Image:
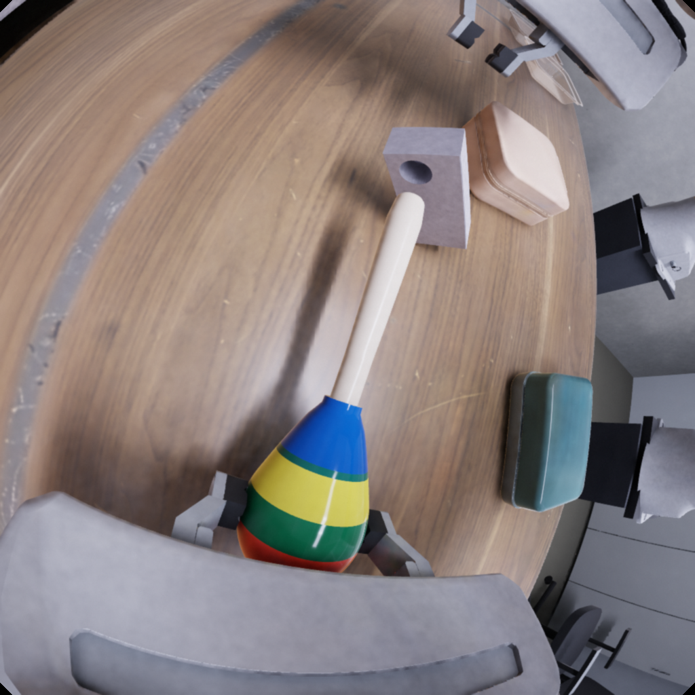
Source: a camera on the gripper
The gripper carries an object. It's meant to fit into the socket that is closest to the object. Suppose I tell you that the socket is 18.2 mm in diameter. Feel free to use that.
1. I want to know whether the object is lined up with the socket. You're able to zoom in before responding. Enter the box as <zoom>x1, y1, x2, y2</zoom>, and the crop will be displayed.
<zoom>340, 140, 530, 330</zoom>
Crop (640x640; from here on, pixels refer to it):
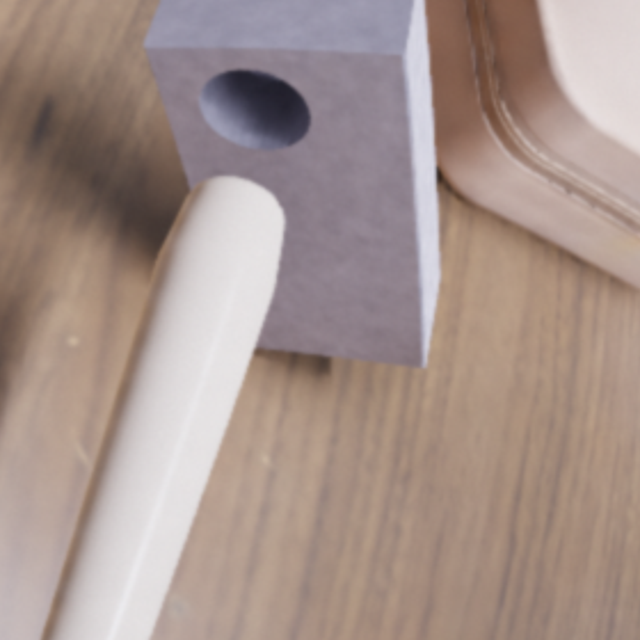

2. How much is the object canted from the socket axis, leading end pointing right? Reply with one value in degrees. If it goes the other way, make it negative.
2

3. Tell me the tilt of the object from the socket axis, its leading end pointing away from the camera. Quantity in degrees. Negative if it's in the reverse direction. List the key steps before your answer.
Leading end at (241, 196)
50 mm back along its center line: (141, 497)
If it were straight, that would be at (157, 485)
The difference has a component of 18.7 px farther from the camera
At about 3.22 px/mm, that's 18.7 / 3.22 = 5.8 mm
Its tail end leans asin(5.8 / 50) = 7° that way, so its leading end points closer to the camera
Answer: -7

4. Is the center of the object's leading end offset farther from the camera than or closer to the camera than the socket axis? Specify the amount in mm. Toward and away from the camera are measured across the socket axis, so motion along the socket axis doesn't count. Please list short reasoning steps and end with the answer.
Leading end at (241, 196), socket at (254, 111)
Gap along the axis ≈ 22.6 mm
Pushed straight in, it lands at (269, 97)
Its miss has a component of 17.2 px closer to the camera
Scale that way ≈ 4.25 px/mm
Offset = 17.2 / 4.25 = 4.0 mm
Answer: 4.0 mm closer
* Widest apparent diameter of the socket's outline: 114 px
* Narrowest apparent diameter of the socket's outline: 76 px
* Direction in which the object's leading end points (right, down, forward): [0.33, -0.94, 0.10]
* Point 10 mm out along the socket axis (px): (242, 152)
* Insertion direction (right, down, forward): [0.30, -0.93, 0.22]
